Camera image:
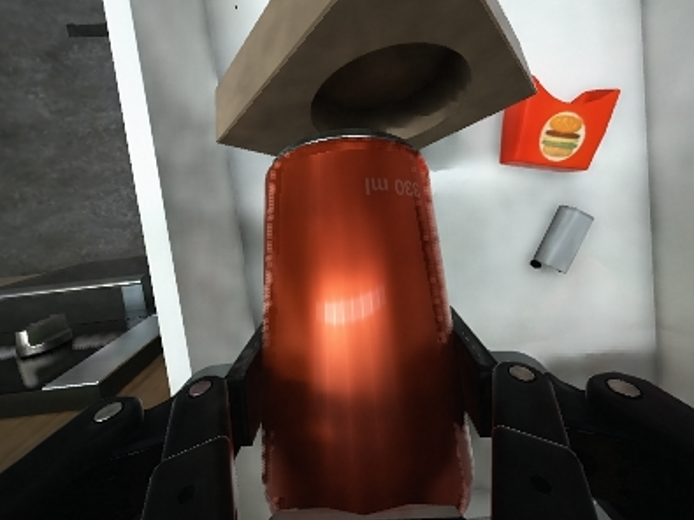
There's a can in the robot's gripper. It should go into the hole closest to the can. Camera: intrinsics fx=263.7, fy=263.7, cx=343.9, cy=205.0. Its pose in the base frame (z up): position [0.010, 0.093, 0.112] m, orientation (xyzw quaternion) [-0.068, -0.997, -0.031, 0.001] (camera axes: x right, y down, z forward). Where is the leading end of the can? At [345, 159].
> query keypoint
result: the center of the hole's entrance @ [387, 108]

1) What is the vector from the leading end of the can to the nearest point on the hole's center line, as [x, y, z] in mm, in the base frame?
[-21.2, -1.4, 4.4]

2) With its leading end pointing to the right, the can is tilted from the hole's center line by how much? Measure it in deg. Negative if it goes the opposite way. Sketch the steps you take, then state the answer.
Leading end at [345, 159]
50 mm back along its center line: [354, 280]
If it were straight, that would be at [362, 279]
The difference has a component of 8.2 px to the left
At about 2.6 px/mm, that's 8.2 / 2.6 = 3.2 mm
Its back end leans asin(3.2 / 50) = 4° that way, so its leading end points to the right
Answer: 4

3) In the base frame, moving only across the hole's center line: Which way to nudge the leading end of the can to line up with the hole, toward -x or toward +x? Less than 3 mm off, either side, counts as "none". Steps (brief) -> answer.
Move to the right ≈ 21.7 mm, along [-0.99, -0.04, 0.12]
Move away from the viewer ≈ -1.8 mm, along [-0.13, 0.31, -0.94]
x: 21.7 × -0.99 + -1.8 × -0.13 = -21.2 mm
Answer: -x

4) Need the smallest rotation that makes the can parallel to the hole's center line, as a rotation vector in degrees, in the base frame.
[0, -1, 3]

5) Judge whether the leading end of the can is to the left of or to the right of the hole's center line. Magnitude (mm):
left, 21.7 mm

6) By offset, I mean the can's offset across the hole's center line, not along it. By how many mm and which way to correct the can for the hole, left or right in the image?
21.7 mm right
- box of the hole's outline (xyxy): [310, 43, 471, 146]
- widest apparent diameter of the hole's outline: 167 px
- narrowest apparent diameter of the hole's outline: 94 px
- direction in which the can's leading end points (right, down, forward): [-0.07, -0.97, 0.25]

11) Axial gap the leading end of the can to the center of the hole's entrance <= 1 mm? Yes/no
no
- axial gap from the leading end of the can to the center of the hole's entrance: 18.7 mm
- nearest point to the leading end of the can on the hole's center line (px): [395, 148]
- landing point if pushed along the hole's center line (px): [339, 121]
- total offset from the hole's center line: 21.7 mm
